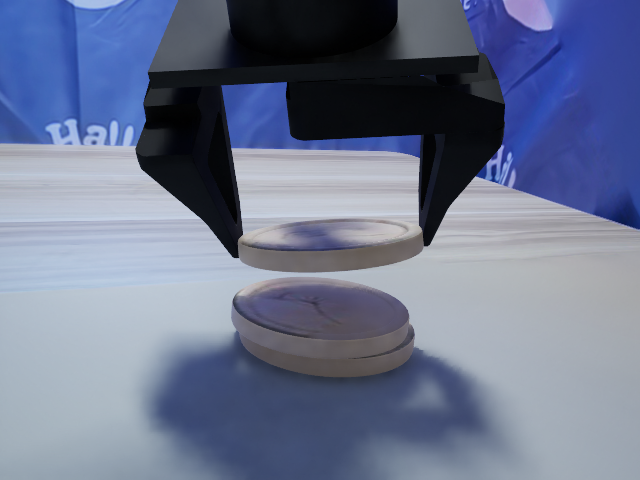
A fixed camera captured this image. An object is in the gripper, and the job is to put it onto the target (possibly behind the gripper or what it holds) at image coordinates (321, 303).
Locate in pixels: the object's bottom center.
[331, 252]
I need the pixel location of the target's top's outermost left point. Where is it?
[232, 296]
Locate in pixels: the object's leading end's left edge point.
[239, 257]
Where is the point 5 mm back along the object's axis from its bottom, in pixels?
[330, 241]
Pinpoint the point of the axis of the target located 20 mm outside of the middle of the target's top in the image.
[324, 261]
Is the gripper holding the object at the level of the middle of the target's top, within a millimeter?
no
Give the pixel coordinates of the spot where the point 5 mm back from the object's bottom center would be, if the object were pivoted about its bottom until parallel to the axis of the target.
[332, 241]
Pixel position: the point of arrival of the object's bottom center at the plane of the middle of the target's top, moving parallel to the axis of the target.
[326, 307]
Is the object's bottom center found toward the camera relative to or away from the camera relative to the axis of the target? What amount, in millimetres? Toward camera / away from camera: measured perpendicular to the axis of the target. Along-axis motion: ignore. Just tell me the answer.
toward, 4.5 mm
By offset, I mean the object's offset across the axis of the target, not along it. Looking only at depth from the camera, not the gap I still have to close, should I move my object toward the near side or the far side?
Toward the far side.
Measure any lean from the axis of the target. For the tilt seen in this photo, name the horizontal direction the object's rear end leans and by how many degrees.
Left, 8°
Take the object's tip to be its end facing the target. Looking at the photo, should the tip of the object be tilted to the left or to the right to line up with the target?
To the left.
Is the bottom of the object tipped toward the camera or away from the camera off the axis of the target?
toward
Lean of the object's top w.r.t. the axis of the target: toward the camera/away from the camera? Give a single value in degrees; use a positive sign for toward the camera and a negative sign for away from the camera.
-5
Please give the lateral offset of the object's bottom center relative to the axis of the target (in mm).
5.1 mm
